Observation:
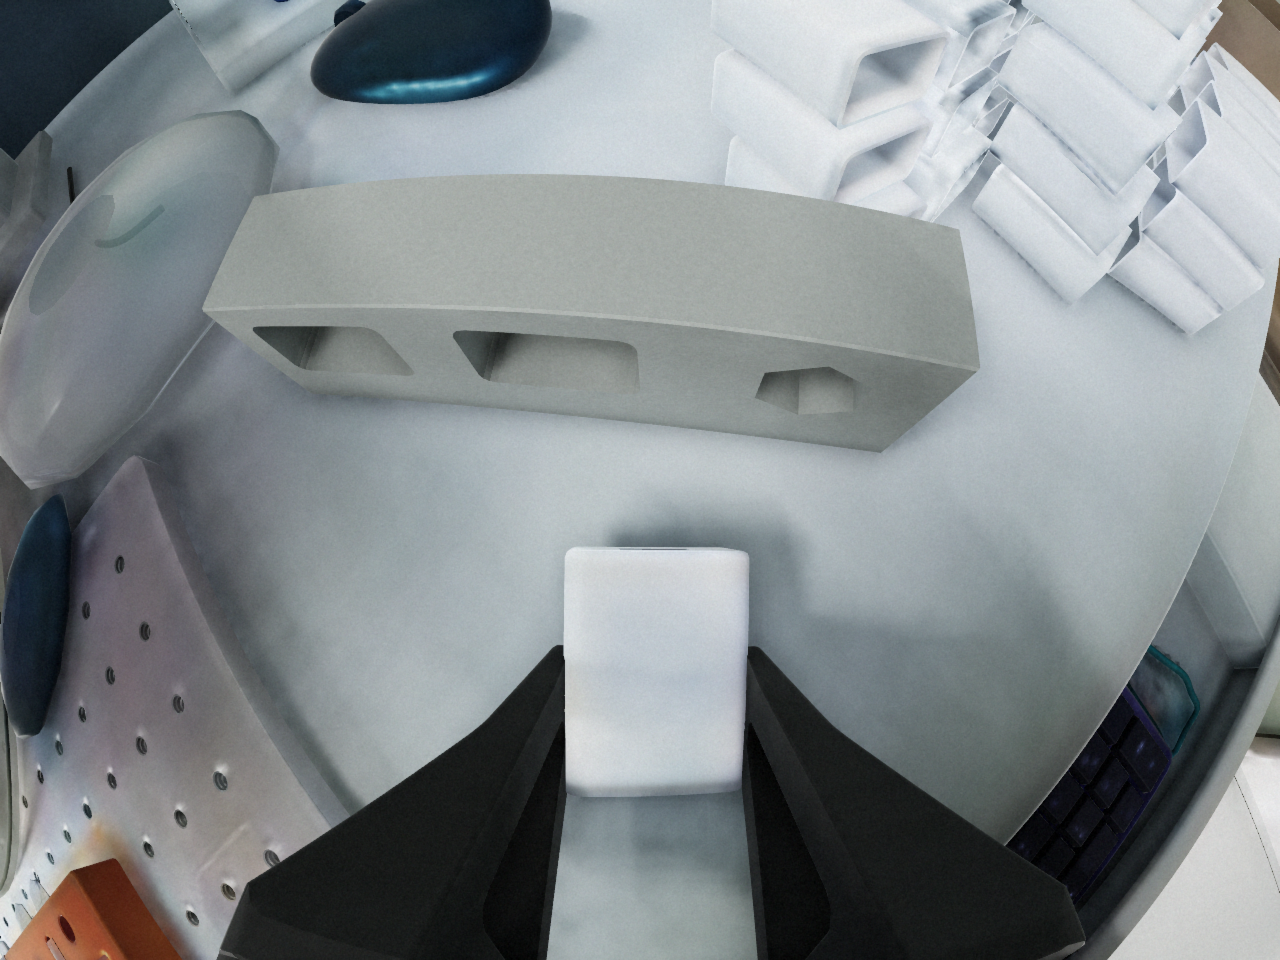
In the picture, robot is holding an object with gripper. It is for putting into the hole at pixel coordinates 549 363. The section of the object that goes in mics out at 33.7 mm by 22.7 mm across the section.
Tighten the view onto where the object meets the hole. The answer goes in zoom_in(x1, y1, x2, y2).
zoom_in(320, 290, 980, 950)
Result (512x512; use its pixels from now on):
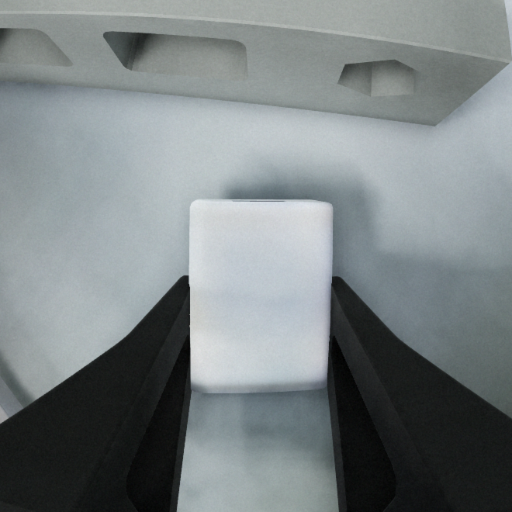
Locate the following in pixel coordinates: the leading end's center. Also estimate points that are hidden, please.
(259, 201)
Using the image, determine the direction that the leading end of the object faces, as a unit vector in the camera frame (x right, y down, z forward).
[0.01, -1.00, 0.08]
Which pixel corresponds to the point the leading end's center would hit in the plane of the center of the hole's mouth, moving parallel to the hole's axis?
(273, 80)
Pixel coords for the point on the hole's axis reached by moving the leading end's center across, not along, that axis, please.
(155, 182)
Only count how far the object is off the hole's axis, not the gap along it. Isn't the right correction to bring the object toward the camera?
Yes
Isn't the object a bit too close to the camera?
No
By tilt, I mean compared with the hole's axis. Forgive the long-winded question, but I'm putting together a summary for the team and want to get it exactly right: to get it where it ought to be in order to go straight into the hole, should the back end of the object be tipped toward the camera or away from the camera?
Toward
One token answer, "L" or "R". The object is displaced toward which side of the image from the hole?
R
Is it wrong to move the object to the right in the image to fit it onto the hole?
Yes
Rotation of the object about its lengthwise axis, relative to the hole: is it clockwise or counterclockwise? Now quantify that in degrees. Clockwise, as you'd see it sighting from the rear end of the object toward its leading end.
clockwise, 7°
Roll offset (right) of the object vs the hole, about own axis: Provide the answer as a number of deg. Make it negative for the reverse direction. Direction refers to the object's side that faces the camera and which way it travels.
7
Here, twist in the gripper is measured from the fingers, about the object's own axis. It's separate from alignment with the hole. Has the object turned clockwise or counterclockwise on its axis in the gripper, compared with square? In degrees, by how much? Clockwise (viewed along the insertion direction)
clockwise, 6°
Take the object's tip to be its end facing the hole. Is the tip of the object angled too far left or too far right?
Too far left
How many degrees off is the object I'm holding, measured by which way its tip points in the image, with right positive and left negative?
-8°
